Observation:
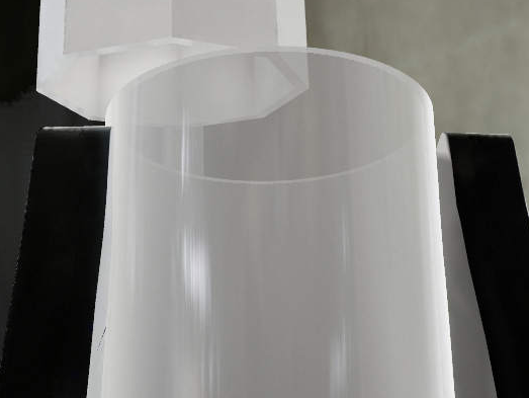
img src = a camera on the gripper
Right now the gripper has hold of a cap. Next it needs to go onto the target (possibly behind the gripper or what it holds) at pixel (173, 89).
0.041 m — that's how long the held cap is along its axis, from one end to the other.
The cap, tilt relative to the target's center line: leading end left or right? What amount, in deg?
right, 1 deg

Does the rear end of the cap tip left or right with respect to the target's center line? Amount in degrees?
left, 1 deg

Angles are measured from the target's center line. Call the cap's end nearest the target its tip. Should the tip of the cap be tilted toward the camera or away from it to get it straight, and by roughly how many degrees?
Toward the camera, 7°

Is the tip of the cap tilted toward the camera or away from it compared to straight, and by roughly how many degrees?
Away from the camera, 7°
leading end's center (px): (270, 126)
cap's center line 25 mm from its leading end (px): (275, 357)
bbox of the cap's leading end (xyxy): [105, 46, 432, 183]
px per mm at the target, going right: 9.0
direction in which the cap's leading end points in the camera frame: [-0.03, -0.90, 0.43]
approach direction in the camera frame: [-0.04, -0.95, 0.31]
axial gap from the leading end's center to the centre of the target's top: 4.7 mm
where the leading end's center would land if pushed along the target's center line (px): (268, 86)
